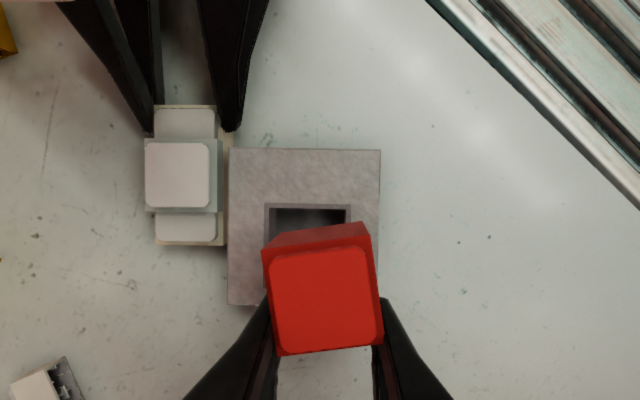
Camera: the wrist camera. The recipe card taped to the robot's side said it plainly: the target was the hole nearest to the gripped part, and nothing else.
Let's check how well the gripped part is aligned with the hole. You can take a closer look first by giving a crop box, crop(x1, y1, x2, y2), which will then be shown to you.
crop(220, 140, 440, 360)
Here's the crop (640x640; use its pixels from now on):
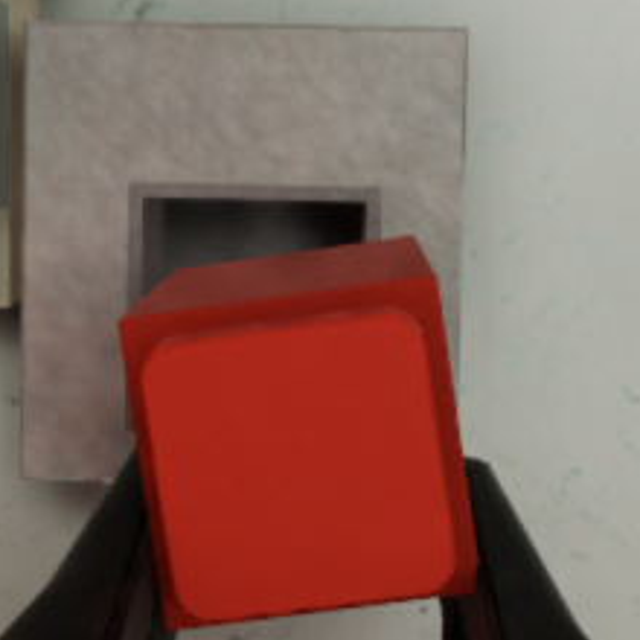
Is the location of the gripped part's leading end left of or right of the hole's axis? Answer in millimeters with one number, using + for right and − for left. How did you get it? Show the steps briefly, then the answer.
Leading end at (312, 371), hole at (252, 310)
Gap along the axis ≈ 19.0 mm
Pushed straight in, it lands at (314, 343)
Its miss has a component of 62.5 px right
Scale that way ≈ 6.81 px/mm
Offset = 62.5 / 6.81 = 9.2 mm
Answer: 9.2
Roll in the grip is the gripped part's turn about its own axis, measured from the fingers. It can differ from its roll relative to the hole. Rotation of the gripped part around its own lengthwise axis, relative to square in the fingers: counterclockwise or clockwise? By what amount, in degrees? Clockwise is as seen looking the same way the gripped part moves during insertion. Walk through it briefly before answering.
Across its leading end, its midline runs from (192, 388) to (432, 354)
Square in the fingers, that would run from (191, 366) to (434, 376)
So it's rolled about 10° counterclockwise
Answer: Counterclockwise, 10°
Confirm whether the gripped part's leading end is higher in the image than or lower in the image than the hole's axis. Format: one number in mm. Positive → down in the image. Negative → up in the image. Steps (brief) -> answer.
Leading end at (312, 371), hole at (252, 310)
Gap along the axis ≈ 19.0 mm
Pushed straight in, it lands at (314, 343)
Its miss has a component of 32.6 px down in the image
Scale that way ≈ 6.77 px/mm
Offset = 32.6 / 6.77 = 4.8 mm
Answer: 4.8
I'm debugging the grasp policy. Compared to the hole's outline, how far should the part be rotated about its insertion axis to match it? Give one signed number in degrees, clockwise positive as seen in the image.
10°
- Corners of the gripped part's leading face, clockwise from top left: (174, 269), (415, 234), (450, 474), (211, 505)
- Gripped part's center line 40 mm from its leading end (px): (298, 461)
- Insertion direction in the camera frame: [0.04, -0.05, 1.00]
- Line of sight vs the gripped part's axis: 13°
